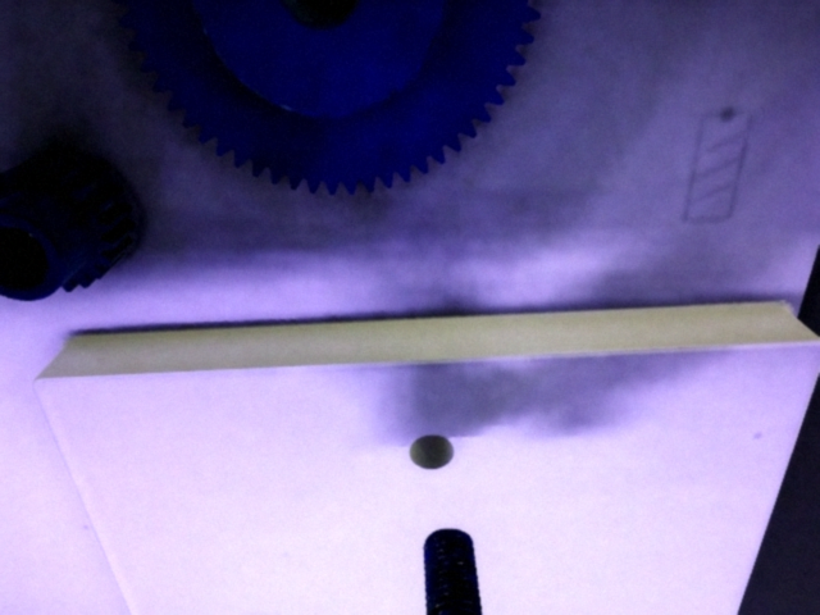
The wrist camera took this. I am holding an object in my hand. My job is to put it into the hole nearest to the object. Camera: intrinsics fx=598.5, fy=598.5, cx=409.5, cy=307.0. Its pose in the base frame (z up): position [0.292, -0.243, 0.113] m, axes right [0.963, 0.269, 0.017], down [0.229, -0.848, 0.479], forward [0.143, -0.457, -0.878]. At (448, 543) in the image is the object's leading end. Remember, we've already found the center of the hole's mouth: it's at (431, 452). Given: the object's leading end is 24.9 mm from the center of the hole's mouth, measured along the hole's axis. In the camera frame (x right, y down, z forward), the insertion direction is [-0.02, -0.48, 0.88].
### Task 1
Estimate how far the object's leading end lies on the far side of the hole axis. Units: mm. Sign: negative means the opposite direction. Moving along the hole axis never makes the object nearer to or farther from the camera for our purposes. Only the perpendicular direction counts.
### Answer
-3

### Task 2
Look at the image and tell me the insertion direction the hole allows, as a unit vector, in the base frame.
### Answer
[0.00, 0.00, -1.00]

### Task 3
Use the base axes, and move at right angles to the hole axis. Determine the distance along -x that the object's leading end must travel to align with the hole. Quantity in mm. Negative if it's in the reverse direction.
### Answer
+1

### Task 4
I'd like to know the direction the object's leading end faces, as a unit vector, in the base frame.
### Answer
[0.01, 0.01, -1.00]

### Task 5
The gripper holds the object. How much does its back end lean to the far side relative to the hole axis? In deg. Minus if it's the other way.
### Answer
0

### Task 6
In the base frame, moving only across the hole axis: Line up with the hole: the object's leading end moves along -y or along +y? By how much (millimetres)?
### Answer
3 mm -y

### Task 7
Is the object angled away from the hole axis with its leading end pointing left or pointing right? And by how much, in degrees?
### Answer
1° right
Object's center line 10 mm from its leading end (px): (452, 597)
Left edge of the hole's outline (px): (409, 454)
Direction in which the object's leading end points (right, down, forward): [0.00, -0.48, 0.88]
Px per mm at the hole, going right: 4.9
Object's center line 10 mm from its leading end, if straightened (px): (453, 597)
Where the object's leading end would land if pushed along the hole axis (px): (439, 441)
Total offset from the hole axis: 3 mm
